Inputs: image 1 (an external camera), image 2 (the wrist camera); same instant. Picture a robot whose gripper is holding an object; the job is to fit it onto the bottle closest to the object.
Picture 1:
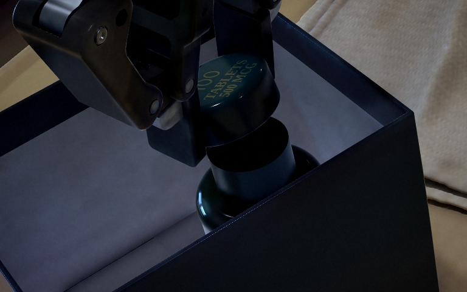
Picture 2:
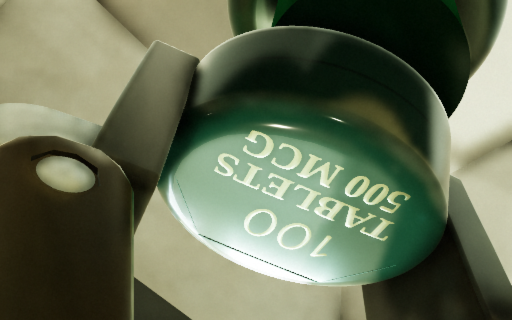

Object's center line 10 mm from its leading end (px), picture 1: (220, 93)
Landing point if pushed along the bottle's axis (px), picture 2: (315, 104)

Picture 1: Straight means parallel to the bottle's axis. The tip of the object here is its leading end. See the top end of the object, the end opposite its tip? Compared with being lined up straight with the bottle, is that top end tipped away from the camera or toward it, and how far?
Away from the camera, 12 degrees.

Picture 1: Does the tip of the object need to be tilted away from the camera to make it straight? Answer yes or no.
yes
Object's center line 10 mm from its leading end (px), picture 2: (298, 183)
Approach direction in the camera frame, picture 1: [0.21, 0.73, 0.65]

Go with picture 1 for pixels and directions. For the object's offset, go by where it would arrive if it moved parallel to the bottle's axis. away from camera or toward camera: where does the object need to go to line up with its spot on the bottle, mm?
toward camera, 8.5 mm
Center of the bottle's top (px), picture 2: (363, 74)

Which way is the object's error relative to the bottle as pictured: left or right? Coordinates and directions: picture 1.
Left
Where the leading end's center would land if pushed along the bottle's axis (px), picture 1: (235, 130)
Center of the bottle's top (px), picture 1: (247, 142)
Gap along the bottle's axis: 0.0075 m
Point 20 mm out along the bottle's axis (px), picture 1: (235, 101)
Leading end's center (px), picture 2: (312, 131)
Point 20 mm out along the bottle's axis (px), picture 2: (364, 153)

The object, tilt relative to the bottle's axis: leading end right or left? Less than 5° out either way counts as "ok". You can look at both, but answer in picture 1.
Right

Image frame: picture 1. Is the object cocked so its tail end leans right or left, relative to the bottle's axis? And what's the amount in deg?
9° left
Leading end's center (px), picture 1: (231, 115)

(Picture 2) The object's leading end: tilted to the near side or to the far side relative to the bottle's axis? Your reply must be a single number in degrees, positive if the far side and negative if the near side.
-13

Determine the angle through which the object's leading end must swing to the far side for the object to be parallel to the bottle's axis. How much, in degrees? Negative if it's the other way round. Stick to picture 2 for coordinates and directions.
13
